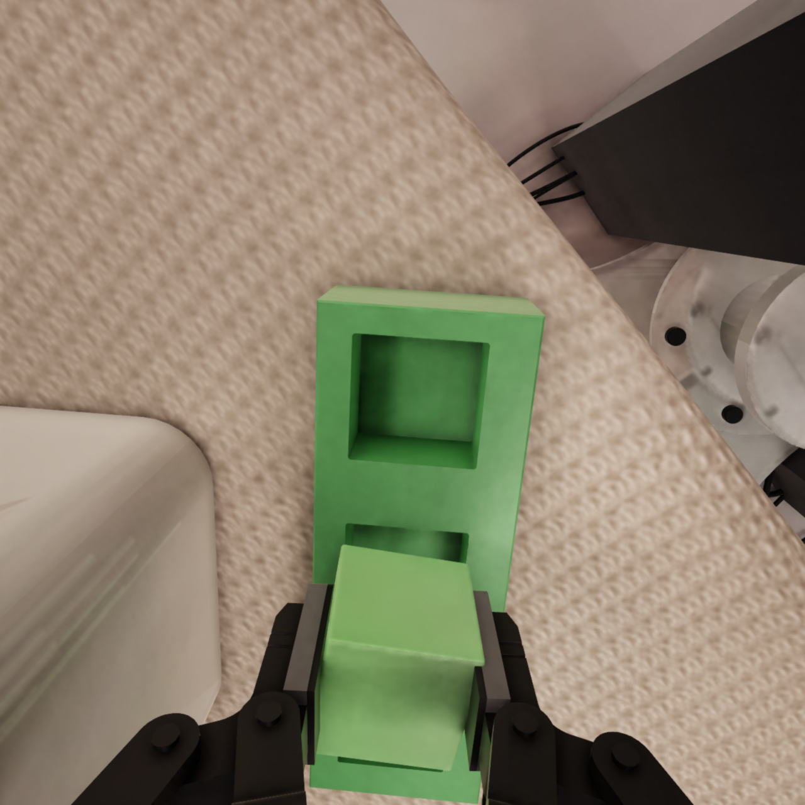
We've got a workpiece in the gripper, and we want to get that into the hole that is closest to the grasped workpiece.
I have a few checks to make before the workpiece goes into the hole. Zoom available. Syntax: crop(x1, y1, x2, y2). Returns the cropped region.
crop(240, 420, 540, 720)
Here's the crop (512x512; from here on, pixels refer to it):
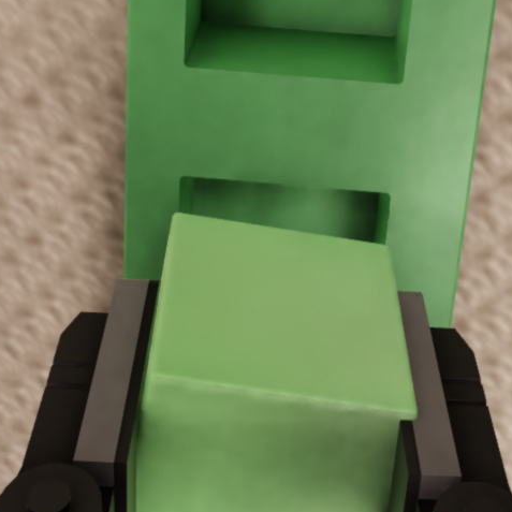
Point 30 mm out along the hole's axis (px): [267, 389]
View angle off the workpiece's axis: 41°
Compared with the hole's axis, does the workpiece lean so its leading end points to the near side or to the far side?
Near side
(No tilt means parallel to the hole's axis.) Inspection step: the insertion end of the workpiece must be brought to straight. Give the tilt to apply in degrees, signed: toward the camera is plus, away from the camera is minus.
-3°
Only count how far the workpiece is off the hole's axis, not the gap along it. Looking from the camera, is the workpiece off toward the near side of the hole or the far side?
Near side
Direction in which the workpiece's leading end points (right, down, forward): [0.00, -0.37, 0.93]
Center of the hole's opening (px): [278, 274]
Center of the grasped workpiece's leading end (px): [262, 313]
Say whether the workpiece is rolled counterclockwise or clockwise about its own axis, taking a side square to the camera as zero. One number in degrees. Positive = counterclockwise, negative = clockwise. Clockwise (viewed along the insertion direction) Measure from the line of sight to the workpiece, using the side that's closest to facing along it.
-10
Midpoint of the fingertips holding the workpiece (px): [266, 357]
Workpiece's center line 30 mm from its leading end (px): [260, 459]
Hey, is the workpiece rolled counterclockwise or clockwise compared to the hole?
Clockwise
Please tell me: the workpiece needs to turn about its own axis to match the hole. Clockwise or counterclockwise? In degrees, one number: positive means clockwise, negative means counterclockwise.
-7
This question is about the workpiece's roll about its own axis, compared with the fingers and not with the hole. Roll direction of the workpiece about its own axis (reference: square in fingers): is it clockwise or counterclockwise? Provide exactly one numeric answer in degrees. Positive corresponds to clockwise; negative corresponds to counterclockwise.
7
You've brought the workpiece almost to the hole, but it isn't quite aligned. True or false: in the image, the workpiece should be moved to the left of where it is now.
False
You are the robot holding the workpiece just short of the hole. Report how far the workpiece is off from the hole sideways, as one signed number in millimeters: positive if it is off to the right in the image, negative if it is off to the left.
-2.0 mm
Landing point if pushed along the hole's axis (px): [268, 262]
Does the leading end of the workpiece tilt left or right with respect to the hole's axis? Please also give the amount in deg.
Left, 4°
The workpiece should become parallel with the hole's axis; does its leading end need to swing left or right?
Right
